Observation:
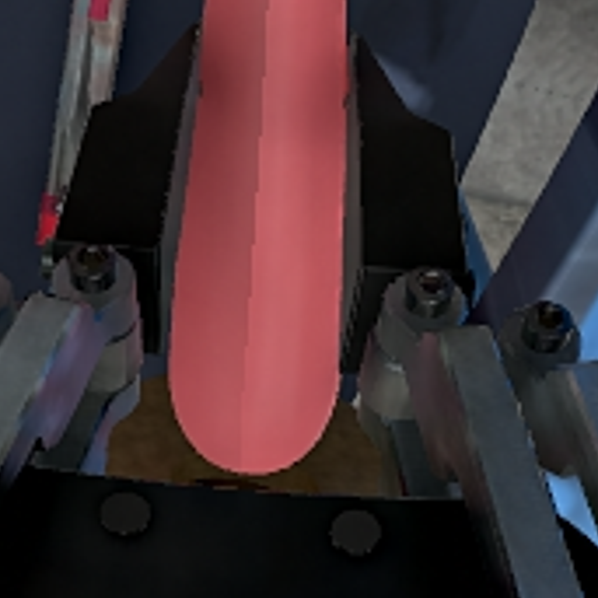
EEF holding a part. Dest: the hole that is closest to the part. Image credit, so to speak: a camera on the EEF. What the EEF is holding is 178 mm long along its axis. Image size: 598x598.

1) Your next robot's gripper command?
Swing the part's tail end 10° right and 10° towards the camera, pivoting on its leading end. Move the part 1.9 mm right and 1.9 mm towards the camera. Then push it straight in.
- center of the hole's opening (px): (247, 493)
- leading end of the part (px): (248, 455)
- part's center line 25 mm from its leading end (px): (253, 349)
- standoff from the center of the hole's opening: 9.5 mm
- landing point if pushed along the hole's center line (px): (240, 484)
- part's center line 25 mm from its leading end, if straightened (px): (274, 368)
